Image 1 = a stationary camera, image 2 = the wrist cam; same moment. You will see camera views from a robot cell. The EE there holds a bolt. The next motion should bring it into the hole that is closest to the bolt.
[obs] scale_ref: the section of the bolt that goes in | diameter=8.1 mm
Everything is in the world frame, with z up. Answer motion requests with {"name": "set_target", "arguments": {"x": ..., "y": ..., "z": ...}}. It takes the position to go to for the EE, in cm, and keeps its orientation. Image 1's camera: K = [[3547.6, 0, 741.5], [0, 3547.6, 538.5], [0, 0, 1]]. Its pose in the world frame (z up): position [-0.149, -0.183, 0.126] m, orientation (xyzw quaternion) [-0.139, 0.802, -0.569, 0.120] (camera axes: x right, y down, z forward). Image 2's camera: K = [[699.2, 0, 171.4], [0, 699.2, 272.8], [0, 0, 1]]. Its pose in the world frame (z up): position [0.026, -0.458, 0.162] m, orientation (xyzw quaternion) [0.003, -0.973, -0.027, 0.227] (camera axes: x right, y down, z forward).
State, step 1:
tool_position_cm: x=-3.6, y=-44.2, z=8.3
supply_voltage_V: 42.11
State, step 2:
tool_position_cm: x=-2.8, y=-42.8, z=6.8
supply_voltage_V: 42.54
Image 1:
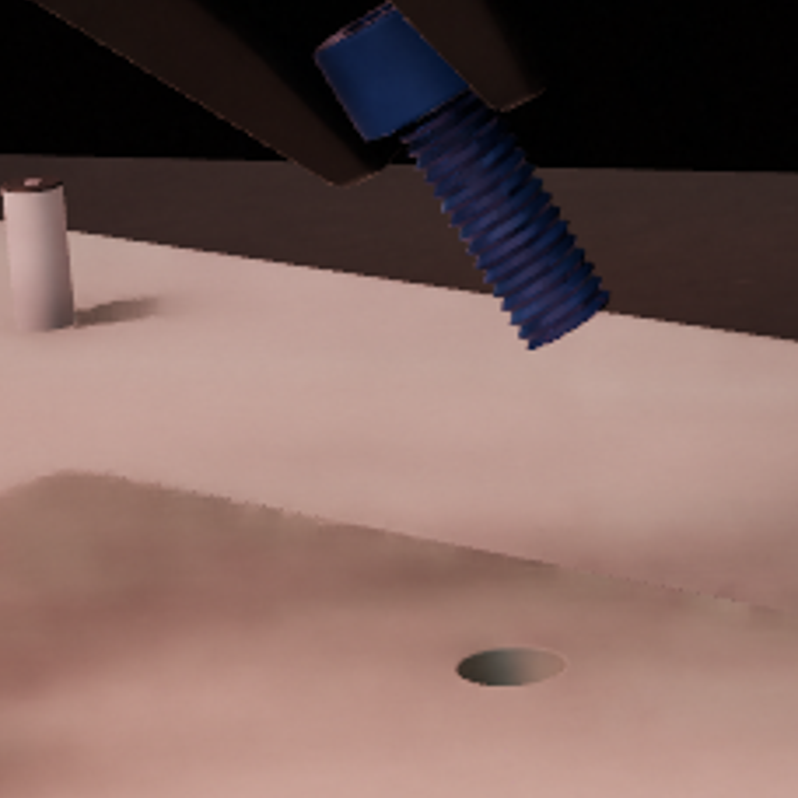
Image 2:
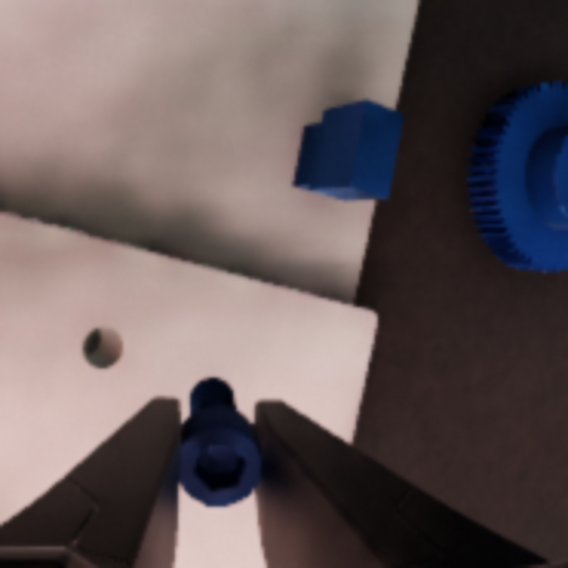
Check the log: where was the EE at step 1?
x=-3.6, y=-44.2, z=8.3
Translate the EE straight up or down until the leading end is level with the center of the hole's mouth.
{"name": "set_target", "arguments": {"x": -2.8, "y": -42.8, "z": 3.6}}
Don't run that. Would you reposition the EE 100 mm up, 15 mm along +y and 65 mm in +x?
{"name": "set_target", "arguments": {"x": 3.7, "y": -41.3, "z": 16.8}}
